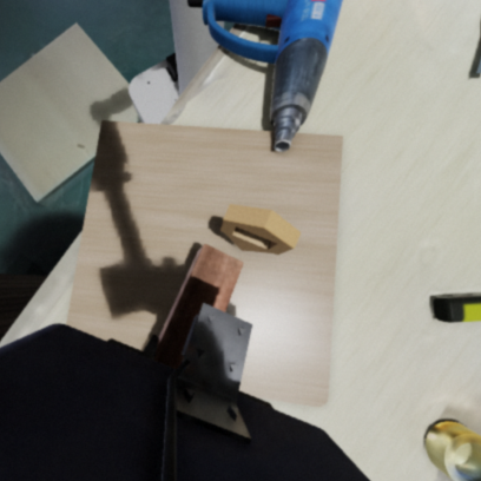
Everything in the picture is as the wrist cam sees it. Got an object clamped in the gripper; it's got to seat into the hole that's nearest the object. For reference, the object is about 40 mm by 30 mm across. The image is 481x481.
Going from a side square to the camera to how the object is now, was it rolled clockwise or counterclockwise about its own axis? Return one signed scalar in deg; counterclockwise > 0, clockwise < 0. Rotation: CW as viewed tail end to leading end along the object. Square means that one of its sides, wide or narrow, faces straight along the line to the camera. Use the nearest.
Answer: -12.0
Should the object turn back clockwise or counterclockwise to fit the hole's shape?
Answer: counterclockwise
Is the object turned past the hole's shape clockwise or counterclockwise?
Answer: clockwise
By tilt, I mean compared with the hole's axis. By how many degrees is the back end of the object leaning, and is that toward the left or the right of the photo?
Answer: 1.5°, toward the right.
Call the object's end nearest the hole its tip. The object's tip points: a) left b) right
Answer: a
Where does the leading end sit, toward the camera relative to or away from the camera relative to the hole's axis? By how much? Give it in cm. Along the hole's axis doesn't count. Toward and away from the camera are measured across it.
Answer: Unclear from this view: somewhere between 1.70 cm toward and 0.00 cm. A closer look or another angle would help.
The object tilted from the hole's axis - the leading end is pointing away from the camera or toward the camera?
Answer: away
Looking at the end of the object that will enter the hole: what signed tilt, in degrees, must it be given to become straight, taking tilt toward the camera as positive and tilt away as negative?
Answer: 10.3°
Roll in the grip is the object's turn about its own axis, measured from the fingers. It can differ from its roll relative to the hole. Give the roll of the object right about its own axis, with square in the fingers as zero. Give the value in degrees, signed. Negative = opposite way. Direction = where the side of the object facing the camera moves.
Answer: 1.6
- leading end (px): (219, 256)
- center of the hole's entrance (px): (253, 238)
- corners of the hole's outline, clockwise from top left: (236, 226), (278, 243), (267, 249), (232, 234)
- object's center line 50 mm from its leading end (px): (199, 305)
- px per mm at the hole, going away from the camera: 0.3
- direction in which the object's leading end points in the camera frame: [0.40, -0.89, 0.24]
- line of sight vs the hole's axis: 73.5 degrees
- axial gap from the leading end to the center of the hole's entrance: 3.01 cm
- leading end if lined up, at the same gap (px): (241, 266)
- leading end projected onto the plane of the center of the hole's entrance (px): (231, 228)
